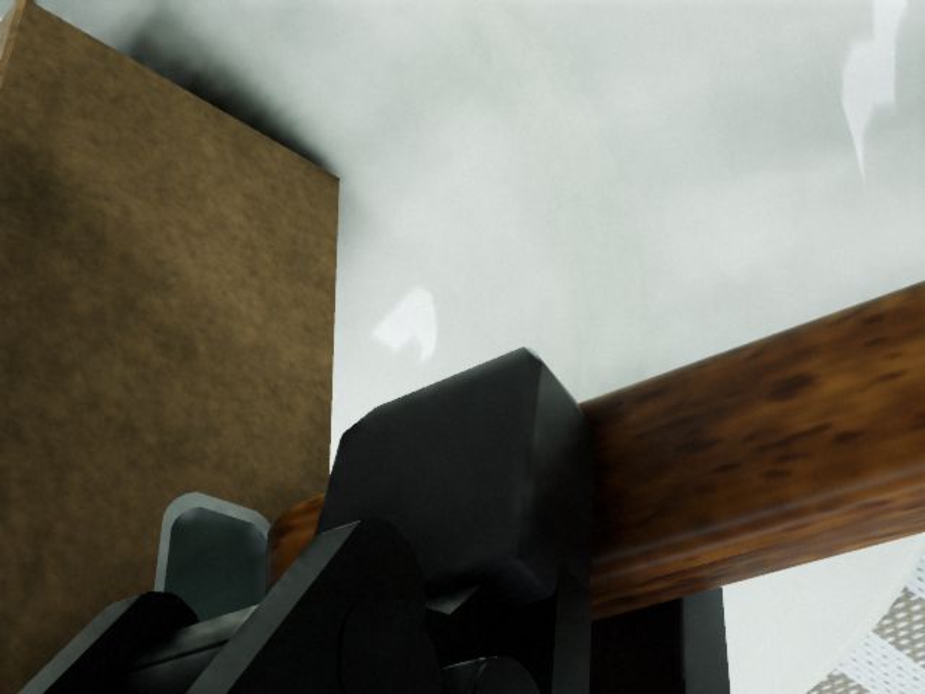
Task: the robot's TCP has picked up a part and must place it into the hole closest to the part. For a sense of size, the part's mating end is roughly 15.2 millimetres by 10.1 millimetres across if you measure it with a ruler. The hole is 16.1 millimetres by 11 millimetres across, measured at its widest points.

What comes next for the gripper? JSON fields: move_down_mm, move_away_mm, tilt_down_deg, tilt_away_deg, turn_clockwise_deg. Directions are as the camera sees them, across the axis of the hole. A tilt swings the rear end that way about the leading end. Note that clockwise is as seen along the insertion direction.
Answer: {"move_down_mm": -3.2, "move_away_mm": -1.9, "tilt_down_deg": -7, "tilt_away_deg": -8, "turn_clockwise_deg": 4}
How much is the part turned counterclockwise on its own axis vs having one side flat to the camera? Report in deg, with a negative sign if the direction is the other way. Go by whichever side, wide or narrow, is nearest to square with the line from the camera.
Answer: -23
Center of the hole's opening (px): [218, 596]
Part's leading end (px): [287, 603]
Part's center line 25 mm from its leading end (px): [523, 531]
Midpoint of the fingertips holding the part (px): [541, 444]
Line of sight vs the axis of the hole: 37°
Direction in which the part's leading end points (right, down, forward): [-0.81, 0.34, 0.49]
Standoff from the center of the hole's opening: 5.8 mm
